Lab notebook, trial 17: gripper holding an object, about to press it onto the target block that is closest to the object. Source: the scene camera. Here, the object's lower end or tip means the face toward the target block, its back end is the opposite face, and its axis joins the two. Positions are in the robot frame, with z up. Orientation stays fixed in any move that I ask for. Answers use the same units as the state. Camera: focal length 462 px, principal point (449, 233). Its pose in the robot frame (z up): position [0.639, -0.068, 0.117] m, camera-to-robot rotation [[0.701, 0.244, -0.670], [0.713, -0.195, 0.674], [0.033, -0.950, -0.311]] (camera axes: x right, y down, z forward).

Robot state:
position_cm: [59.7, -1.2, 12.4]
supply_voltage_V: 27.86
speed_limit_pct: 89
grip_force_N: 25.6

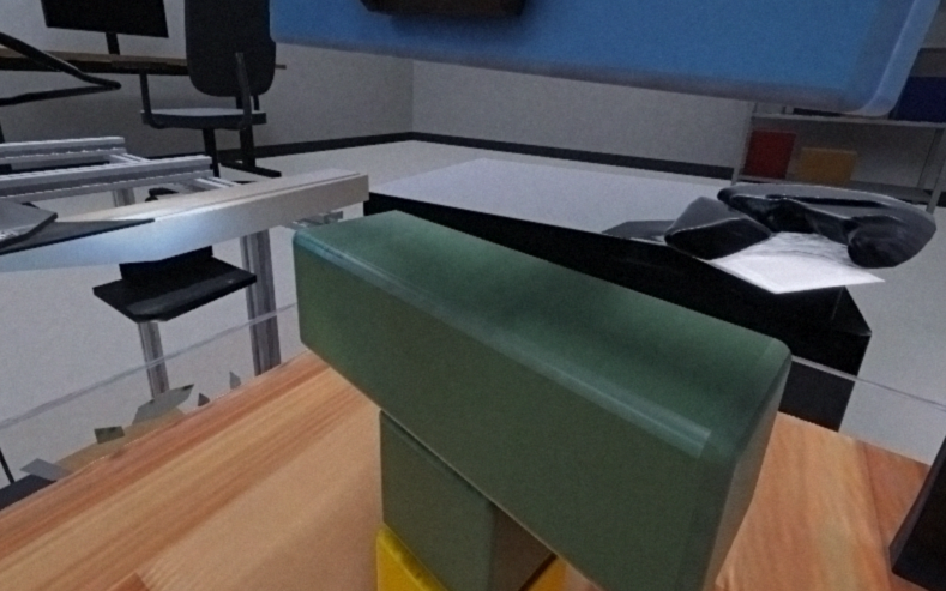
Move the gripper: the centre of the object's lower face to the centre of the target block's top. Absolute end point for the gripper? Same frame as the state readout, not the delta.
[59.6, -1.0, 9.1]

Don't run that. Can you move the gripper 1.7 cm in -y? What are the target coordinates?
[59.7, -2.9, 12.4]

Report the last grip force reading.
25.6 N
